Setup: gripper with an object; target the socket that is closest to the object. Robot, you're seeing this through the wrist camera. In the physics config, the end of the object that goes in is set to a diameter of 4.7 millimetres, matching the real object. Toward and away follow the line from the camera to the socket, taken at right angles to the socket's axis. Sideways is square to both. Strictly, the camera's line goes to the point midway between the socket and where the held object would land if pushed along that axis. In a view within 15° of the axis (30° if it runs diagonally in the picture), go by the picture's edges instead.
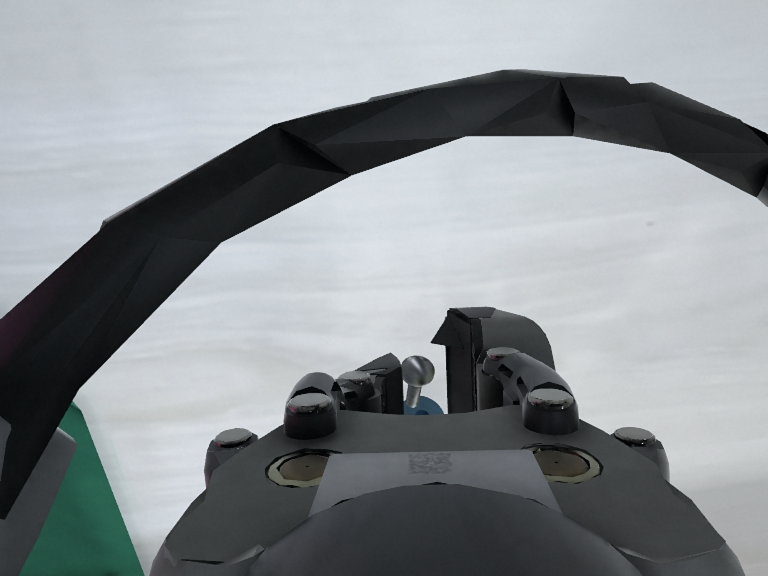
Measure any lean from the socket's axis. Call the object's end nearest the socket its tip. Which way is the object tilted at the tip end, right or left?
Right
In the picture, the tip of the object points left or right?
right
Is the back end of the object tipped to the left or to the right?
left
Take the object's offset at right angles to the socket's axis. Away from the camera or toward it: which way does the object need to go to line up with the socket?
away
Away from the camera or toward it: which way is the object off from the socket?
toward
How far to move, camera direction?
7.2 mm away from the camera.
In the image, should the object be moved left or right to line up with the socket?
Right
